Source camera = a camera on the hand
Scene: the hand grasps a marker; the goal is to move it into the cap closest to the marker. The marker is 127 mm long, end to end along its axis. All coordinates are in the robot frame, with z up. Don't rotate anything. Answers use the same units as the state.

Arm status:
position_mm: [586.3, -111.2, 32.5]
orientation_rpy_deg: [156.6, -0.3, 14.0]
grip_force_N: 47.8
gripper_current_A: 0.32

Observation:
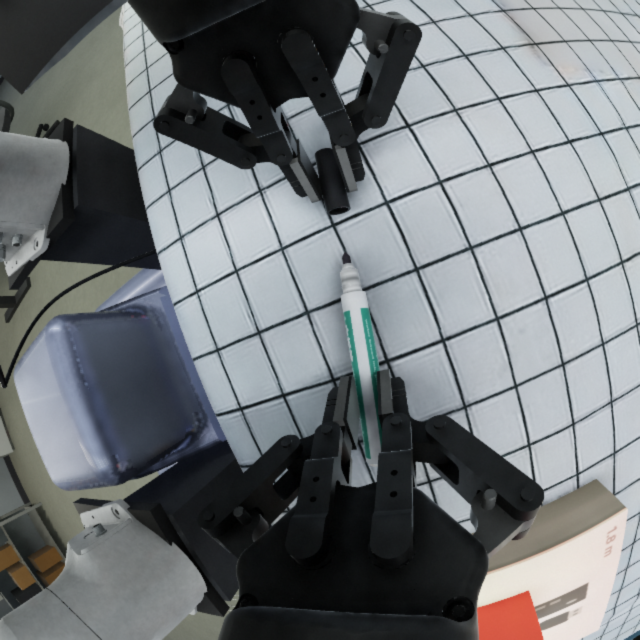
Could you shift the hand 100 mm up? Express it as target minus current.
[0.0, 0.0, 100.0]

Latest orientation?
[156.6, -0.3, 14.0]
